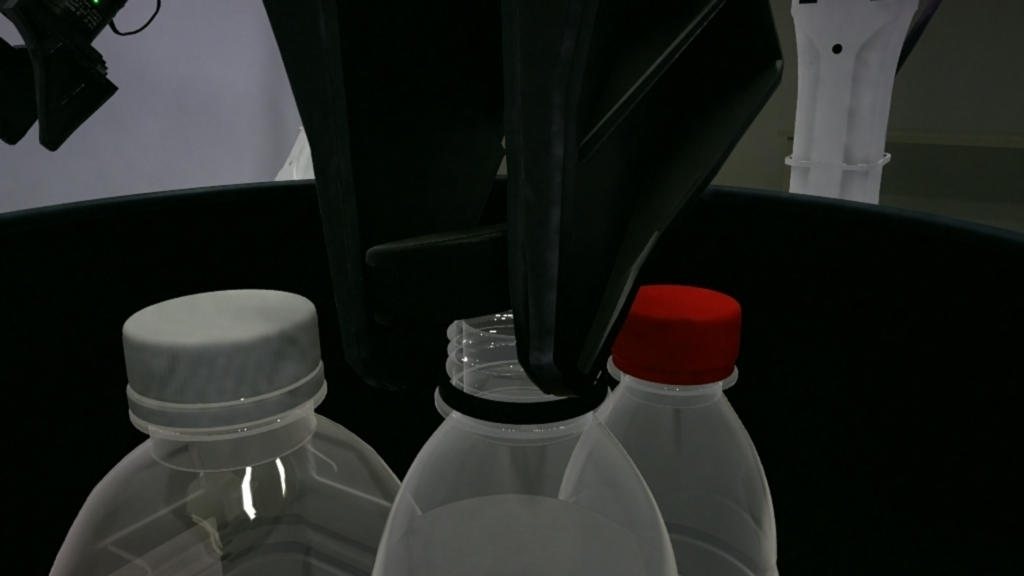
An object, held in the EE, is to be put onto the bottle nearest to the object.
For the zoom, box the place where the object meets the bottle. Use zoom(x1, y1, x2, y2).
zoom(220, 70, 630, 480)
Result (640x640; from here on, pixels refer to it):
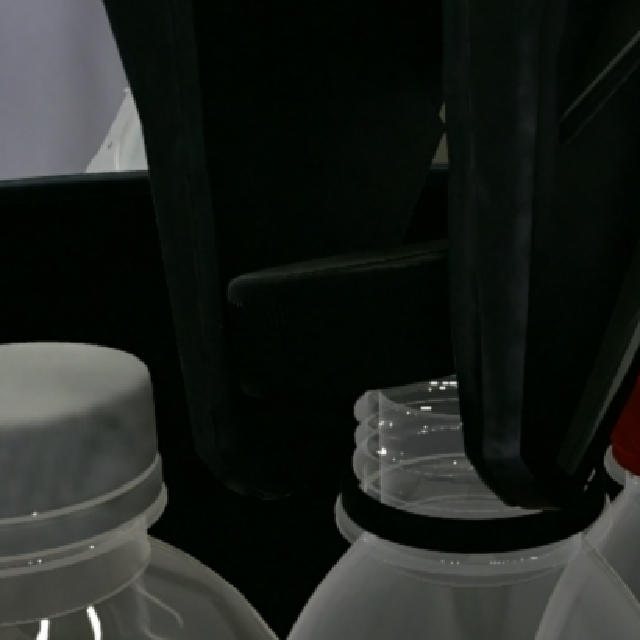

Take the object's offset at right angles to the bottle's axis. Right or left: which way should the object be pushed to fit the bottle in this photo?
It should be pushed to the right.

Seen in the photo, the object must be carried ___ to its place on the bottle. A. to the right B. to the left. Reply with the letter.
A

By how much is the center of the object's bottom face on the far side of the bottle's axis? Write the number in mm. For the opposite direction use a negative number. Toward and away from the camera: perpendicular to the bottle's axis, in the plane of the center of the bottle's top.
-9.7

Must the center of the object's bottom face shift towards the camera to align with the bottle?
No

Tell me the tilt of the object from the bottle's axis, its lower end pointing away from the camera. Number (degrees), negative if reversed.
-8

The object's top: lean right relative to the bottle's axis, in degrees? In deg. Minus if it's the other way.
-9

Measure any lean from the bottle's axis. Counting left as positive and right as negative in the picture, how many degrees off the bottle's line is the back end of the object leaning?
9°
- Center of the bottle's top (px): (474, 383)
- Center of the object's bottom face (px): (386, 365)
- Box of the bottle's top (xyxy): [366, 353, 583, 419]
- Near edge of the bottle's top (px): (478, 420)
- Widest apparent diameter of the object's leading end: 291 px
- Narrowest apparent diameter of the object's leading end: 42 px
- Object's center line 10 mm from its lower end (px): (371, 270)
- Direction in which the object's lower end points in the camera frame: [0.15, 0.98, 0.13]
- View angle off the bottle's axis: 72 deg
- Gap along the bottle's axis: 5.2 mm
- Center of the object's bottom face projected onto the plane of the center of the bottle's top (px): (387, 411)
